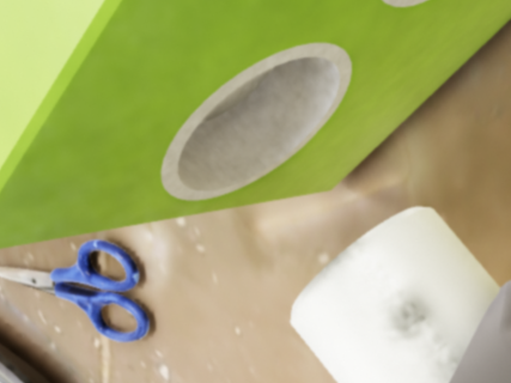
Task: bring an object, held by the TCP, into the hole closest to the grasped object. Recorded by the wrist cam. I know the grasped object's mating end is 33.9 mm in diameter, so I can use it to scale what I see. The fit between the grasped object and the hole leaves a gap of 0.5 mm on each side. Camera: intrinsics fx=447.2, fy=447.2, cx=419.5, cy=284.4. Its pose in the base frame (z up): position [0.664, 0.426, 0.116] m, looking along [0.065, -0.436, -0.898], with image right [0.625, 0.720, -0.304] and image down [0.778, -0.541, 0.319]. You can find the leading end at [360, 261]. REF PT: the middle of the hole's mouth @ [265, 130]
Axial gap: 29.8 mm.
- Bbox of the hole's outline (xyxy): [177, 57, 339, 191]
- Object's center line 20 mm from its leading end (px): [427, 343]
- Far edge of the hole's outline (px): [285, 156]
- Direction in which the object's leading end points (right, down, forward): [-0.64, -0.77, 0.07]
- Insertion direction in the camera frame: [-0.62, -0.78, -0.07]
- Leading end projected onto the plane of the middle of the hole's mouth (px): [258, 136]
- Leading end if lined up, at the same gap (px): [367, 256]
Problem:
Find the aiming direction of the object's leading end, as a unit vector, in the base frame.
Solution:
[-0.99, -0.07, -0.11]
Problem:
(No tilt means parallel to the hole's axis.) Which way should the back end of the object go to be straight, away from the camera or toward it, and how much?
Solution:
Away from the camera, 7.7 degrees.
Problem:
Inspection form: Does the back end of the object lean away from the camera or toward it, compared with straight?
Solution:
The back end leans 7.7° toward the camera.
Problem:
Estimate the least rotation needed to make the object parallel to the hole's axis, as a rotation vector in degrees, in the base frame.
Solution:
[0, 6, -4]
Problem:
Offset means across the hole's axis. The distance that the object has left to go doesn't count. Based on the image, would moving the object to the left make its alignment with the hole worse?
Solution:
Yes
